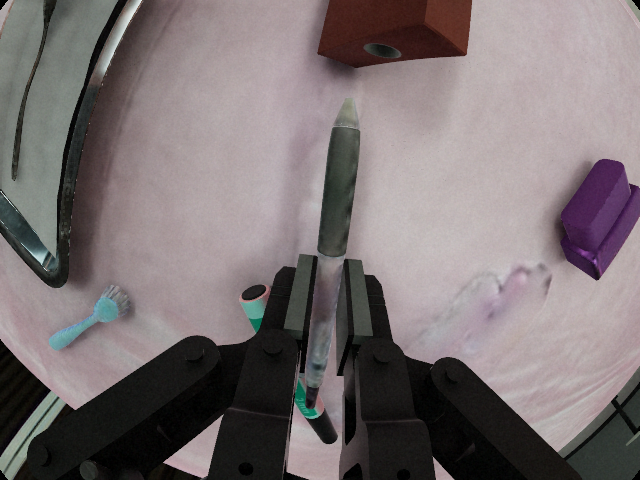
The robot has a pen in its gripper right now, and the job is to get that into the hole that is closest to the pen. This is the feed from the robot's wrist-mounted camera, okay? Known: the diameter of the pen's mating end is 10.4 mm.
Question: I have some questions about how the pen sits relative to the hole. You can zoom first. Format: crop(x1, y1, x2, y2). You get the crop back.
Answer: crop(250, 0, 510, 260)
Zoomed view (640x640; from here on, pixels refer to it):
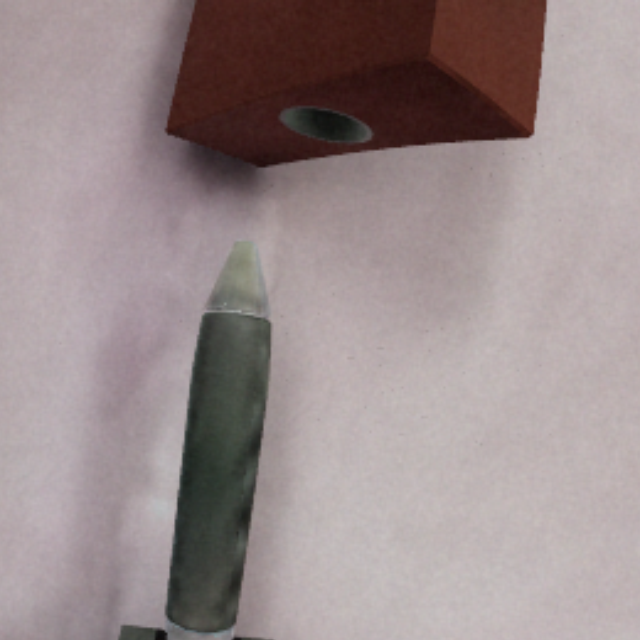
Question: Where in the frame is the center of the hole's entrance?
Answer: (325, 125)
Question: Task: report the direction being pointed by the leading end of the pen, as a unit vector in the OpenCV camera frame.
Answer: [0.10, -0.94, -0.33]
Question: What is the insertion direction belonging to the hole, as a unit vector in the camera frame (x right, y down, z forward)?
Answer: [0.19, -0.92, -0.35]
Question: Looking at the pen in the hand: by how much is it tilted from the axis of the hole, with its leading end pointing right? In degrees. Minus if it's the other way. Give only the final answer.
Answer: -5
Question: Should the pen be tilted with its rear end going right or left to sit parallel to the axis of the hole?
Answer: Left
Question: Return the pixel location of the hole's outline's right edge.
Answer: (366, 135)
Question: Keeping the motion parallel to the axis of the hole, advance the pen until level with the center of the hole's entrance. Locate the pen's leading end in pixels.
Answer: (271, 113)
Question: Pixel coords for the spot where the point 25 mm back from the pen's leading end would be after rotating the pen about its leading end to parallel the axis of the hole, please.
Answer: (208, 421)
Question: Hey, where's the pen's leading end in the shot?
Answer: (245, 241)
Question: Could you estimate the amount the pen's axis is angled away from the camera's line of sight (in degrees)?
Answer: 79
